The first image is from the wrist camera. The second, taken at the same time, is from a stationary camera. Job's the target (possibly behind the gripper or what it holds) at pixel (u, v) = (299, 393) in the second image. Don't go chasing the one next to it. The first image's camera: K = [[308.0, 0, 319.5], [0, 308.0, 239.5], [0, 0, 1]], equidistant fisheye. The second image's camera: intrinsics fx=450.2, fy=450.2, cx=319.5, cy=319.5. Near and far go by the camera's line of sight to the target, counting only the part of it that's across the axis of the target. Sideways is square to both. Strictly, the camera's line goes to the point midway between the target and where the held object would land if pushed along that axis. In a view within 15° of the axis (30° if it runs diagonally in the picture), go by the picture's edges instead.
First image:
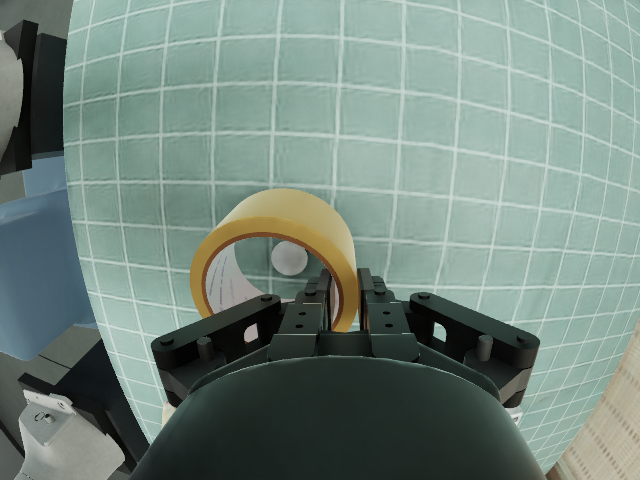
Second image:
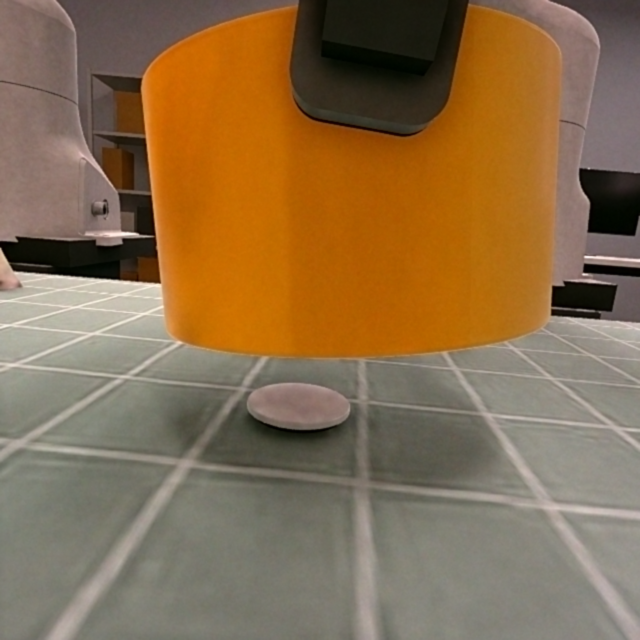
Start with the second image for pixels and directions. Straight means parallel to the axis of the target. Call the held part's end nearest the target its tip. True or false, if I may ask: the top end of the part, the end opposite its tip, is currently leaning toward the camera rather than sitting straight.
False
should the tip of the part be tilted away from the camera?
yes
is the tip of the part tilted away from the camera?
no
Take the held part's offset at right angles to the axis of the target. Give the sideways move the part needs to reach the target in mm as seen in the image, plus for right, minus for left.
-12.6 mm
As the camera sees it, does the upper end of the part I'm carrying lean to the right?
No
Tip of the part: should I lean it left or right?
Left.
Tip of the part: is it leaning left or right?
Right.
